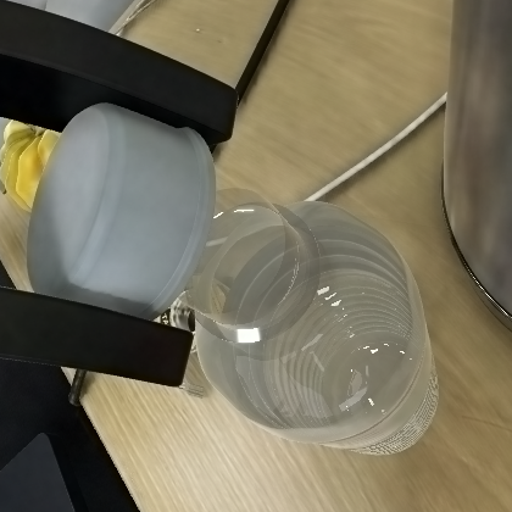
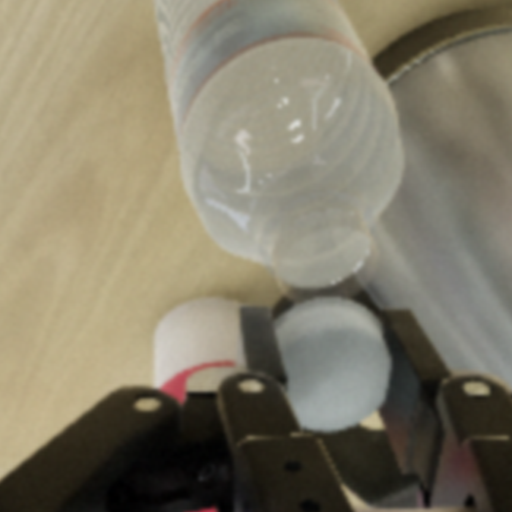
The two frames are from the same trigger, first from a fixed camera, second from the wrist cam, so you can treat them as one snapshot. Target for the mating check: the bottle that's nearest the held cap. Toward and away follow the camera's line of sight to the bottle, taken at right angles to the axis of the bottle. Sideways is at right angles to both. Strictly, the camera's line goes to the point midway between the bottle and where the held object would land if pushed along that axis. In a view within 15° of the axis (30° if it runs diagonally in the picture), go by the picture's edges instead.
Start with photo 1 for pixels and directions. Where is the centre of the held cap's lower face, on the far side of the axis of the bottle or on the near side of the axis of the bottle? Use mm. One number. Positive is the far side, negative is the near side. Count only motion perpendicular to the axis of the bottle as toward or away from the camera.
-6.3
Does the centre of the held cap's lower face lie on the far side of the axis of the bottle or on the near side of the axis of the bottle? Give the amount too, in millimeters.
6.3 mm to the near side
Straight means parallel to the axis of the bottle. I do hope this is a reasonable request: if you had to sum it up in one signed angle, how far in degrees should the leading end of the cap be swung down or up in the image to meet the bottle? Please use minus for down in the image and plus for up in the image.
-13°
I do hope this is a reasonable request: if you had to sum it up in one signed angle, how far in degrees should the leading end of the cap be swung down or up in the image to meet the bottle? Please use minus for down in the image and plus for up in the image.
-13°
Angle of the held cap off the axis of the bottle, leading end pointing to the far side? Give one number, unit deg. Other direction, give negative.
-14
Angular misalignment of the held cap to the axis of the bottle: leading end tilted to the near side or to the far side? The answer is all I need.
near side
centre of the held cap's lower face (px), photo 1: [145, 224]
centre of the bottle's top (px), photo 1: [239, 262]
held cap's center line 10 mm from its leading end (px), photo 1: [78, 203]
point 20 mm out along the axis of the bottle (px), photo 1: [182, 219]
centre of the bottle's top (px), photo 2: [321, 250]
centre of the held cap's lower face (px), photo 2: [323, 355]
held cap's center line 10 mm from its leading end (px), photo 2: [329, 377]
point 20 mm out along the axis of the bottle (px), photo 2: [339, 303]
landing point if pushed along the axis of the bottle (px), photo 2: [296, 265]
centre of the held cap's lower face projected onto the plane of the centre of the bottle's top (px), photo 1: [250, 294]
